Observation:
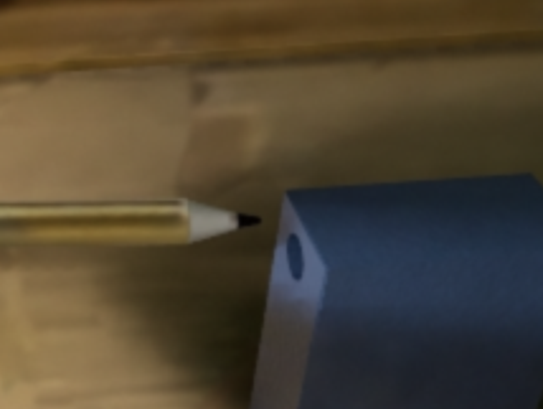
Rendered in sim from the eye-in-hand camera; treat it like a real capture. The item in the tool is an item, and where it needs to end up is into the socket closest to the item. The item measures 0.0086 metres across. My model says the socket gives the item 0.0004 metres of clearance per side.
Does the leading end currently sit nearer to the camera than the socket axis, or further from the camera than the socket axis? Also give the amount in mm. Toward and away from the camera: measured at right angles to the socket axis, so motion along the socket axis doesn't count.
Nearer, 3 mm
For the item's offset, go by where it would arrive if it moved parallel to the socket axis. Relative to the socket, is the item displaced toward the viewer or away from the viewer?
Toward the viewer
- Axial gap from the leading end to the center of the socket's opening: 7 mm
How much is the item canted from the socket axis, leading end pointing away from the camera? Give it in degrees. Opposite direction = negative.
-6
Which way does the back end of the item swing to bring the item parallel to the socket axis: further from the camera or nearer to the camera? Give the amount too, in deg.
Nearer, 6 deg
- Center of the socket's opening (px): (295, 256)
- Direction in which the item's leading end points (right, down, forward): [1.00, -0.01, 0.03]
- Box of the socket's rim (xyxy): [286, 232, 303, 281]
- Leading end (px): (262, 220)
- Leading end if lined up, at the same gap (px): (261, 259)
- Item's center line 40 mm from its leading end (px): (53, 223)
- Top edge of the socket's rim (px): (292, 232)
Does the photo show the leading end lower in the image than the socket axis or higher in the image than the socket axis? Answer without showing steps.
Higher
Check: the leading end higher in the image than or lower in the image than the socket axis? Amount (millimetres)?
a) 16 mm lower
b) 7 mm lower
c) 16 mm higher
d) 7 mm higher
d
